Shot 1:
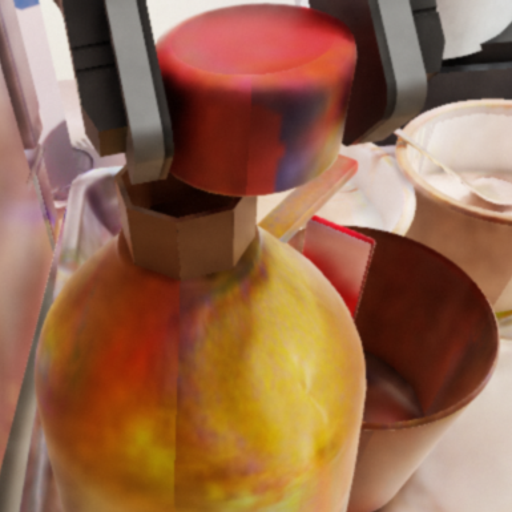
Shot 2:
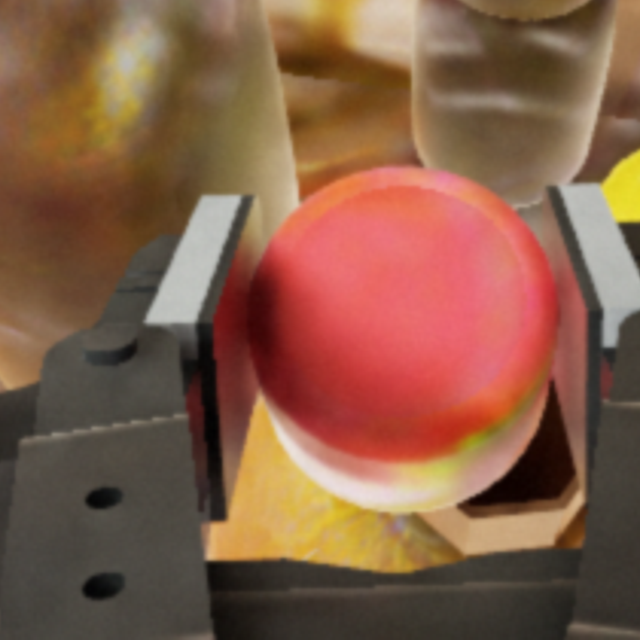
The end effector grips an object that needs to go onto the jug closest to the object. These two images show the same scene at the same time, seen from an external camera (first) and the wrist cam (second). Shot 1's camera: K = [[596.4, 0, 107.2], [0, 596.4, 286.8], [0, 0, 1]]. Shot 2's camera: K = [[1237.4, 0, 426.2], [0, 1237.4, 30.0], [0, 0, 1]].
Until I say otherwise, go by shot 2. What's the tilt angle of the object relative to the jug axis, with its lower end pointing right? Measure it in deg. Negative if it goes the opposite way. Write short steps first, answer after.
Lower end at (406, 369)
20 mm back along its center line: (404, 302)
If it were straight, that would be at (405, 300)
The difference has a component of 0.8 px left
At about 8.82 px/mm, that's 0.8 / 8.82 = 0.1 mm
Its back end leans asin(0.1 / 20) = 0° that way
=> 0
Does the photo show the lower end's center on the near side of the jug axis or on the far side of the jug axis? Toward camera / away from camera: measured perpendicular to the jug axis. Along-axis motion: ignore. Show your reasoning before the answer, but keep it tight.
Shot 2: lower end at (406, 369), jug at (502, 402)
Shot 1: lower end at (245, 145), jug at (184, 175)
Let g be the gap along the axis, d the offset away from shot 2's camera, and s the offset to the right in shot 2
s ≈ -12.6 mm
In shot 2 it looks 1.8 mm out along the axis: 0.36 g + 0.93 d + 0.1 s = 1.8
In shot 1 it looks 5.0 mm out along the axis: 0.81 g - 0.59 d - 0.04 s = 5.0
Solving: g = 6.2 mm, d = 0.9 mm
=> Far side
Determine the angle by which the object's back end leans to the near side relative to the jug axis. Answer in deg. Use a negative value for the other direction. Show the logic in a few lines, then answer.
Lower end at (406, 369)
20 mm back along its center line: (404, 302)
If it were straight, that would be at (405, 300)
The difference has a component of 2.1 px to the near side
At about 8.21 px/mm, that's 2.1 / 8.21 = 0.3 mm
Its back end leans asin(0.3 / 20) = 1° that way, so its lower end points to the far side
=> 1
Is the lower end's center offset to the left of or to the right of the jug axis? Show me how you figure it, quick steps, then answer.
Lower end at (406, 369), jug at (502, 402)
Gap along the axis ≈ 6.2 mm
Pushed straight on, it lands at (406, 387)
Its miss has a component of 97.2 px left
Scale that way ≈ 7.72 px/mm
Offset = 97.2 / 7.72 = 12.6 mm
=> Left
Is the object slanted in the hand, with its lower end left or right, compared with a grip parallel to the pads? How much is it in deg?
Left, 1°
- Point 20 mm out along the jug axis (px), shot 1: (179, 88)
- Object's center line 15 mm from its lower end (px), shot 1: (248, 75)
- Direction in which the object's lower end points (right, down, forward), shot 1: [0.13, 0.69, 0.71]
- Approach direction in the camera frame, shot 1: [0.14, 0.68, 0.72]
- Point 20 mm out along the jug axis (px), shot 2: (512, 339)
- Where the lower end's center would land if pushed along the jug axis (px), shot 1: (244, 170)
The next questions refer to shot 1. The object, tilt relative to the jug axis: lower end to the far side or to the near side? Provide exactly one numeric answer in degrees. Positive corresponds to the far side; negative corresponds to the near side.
-1
